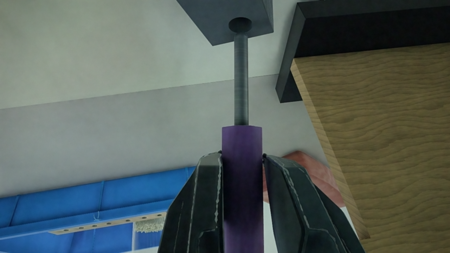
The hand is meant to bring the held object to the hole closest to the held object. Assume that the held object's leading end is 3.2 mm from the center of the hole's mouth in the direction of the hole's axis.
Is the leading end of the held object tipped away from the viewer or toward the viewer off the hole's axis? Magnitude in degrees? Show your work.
Leading end at [240, 32]
50 mm back along its center line: [241, 147]
If it were straight, that would be at [241, 145]
The difference has a component of 3.2 px away from the viewer
At about 0.49 px/mm, that's 3.2 / 0.49 = 6.5 mm
Its back end leans asin(6.5 / 50) = 7° that way, so its leading end points toward the viewer
Answer: 7° toward
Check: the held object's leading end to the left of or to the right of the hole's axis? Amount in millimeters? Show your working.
Leading end at [240, 32], hole at [240, 25]
Gap along the axis ≈ 3.2 mm
Pushed straight in, it lands at [240, 25]
Its miss has a component of 0.4 px to the right
Scale that way ≈ 2.29 px/mm
Offset = 0.4 / 2.29 = 0.2 mm
Answer: 0.2 mm right
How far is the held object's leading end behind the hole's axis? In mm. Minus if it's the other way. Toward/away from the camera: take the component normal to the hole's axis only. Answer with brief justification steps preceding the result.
Leading end at [240, 32], hole at [240, 25]
Gap along the axis ≈ 3.2 mm
Pushed straight in, it lands at [240, 25]
Its miss has a component of 0.5 px away from the viewer
Scale that way ≈ 1.48 px/mm
Offset = 0.5 / 1.48 = 0.3 mm
Answer: 0.3
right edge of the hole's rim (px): [252, 25]
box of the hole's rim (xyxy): [228, 17, 252, 33]
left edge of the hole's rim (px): [228, 25]
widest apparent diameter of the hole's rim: 24 px
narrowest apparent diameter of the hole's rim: 16 px
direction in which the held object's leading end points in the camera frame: [0.00, -0.99, 0.14]
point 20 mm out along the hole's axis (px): [240, 66]
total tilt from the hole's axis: 8°
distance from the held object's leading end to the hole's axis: 0.4 mm
